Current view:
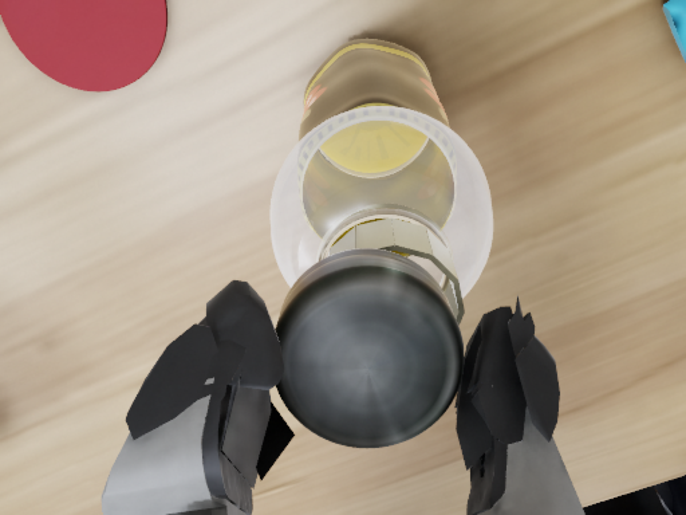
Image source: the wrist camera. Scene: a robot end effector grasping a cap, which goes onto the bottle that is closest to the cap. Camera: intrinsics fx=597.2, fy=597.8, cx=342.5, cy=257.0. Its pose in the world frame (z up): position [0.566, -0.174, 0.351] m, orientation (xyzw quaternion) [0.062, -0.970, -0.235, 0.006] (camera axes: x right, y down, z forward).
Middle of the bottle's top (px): [391, 310]
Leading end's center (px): [365, 332]
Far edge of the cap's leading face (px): [371, 410]
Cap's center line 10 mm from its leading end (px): [366, 349]
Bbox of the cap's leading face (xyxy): [278, 247, 453, 411]
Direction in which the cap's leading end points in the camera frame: [0.01, -0.26, 0.97]
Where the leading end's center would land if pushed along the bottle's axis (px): [365, 318]
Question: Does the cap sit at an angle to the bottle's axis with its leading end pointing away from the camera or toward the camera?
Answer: Away
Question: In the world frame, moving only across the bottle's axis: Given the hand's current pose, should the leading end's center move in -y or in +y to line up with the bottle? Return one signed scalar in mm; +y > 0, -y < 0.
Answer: -3.0
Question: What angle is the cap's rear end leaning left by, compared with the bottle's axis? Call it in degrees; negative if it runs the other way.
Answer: -1
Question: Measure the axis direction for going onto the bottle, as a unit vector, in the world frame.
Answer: [0.00, 0.00, -1.00]
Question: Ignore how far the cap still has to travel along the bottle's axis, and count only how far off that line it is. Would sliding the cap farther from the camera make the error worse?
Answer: Yes
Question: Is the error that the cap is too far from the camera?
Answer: Yes
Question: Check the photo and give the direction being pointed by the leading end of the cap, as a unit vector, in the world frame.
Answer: [-0.02, 0.21, -0.98]
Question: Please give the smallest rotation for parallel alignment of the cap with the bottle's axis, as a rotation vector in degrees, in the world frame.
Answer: [-12, -1, 0]
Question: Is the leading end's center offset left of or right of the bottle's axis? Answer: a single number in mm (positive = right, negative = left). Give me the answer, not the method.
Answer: -6.4
